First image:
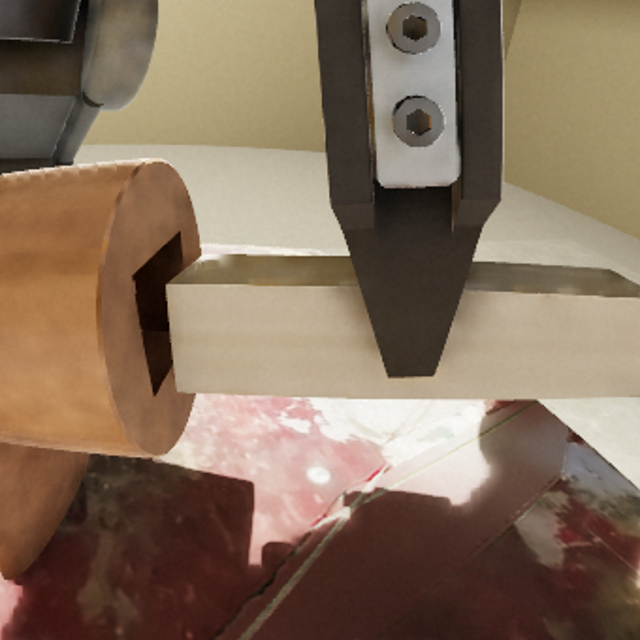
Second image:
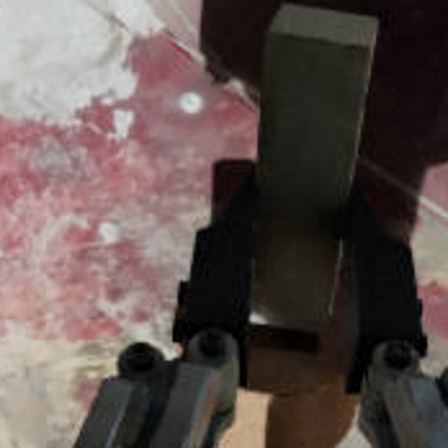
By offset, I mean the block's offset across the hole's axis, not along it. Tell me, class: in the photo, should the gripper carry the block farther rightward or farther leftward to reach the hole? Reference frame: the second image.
It should carry it farther leftward.
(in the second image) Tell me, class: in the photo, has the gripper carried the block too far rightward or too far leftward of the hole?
It has carried it too far rightward.
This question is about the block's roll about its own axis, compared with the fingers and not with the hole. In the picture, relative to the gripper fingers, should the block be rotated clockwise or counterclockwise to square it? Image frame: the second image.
It should be rotated counterclockwise.
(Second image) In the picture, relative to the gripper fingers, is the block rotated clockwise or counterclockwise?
It's rotated clockwise.
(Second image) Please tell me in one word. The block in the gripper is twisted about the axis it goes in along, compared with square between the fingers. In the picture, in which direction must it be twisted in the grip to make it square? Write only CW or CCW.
CCW
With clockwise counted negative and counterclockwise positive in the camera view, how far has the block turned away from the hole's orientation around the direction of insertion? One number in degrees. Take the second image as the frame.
-6.1°
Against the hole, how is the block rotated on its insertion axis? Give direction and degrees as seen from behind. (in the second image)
Clockwise 6.1°
